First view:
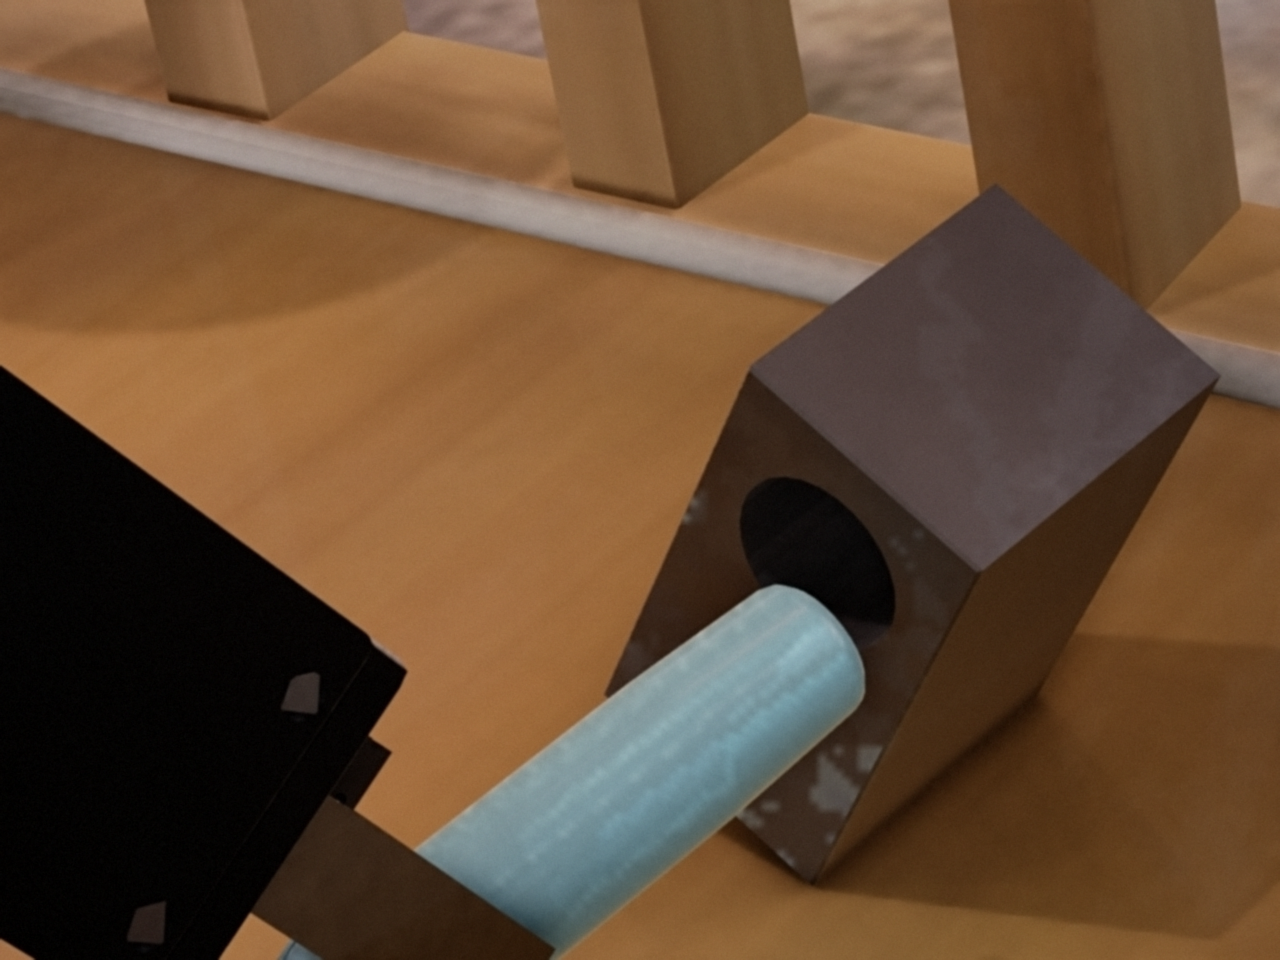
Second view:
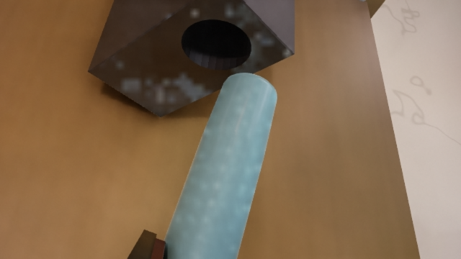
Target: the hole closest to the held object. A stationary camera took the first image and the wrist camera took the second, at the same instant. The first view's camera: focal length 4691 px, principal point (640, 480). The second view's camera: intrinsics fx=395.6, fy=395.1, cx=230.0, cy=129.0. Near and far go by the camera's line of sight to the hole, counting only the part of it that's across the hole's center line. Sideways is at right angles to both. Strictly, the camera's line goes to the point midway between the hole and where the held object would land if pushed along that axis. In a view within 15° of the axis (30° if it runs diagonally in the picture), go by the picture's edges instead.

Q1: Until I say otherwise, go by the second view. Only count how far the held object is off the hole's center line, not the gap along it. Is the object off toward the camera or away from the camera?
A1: away from the camera
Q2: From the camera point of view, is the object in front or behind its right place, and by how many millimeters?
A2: Behind, 1.1 mm
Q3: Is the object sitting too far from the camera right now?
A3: Yes
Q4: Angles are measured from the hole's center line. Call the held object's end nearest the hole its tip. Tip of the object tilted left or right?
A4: Right
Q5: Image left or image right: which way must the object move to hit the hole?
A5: Image left
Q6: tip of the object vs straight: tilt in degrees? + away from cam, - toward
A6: -6°
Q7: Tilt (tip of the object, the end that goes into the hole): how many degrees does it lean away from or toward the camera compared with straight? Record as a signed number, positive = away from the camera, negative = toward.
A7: -6°
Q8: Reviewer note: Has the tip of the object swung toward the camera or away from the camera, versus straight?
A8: The tip has swung 6° toward the camera.
